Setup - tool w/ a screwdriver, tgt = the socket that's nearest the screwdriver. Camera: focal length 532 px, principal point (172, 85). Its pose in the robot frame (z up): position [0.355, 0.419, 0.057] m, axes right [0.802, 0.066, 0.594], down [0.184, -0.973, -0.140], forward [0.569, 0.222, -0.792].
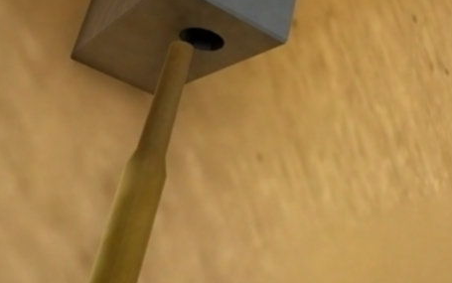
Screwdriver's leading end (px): (182, 45)
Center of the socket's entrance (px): (201, 39)
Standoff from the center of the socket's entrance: 1.8 mm
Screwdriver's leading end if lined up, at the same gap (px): (198, 50)
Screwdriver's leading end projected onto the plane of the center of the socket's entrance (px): (185, 35)
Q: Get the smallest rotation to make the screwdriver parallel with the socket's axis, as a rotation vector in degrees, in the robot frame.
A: [-4, 1, -2]
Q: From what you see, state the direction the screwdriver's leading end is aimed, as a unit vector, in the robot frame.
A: [0.20, 0.98, 0.07]
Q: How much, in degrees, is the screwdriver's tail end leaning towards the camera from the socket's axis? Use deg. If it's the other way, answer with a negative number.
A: -5
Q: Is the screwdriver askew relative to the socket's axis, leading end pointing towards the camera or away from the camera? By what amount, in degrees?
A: Towards, 5°
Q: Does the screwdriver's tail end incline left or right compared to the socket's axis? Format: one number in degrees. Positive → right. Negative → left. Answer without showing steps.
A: 0
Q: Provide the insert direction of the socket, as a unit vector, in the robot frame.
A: [0.24, 0.97, 0.00]
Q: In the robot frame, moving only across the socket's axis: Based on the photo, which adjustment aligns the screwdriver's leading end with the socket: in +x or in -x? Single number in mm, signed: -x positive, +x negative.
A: -2.1
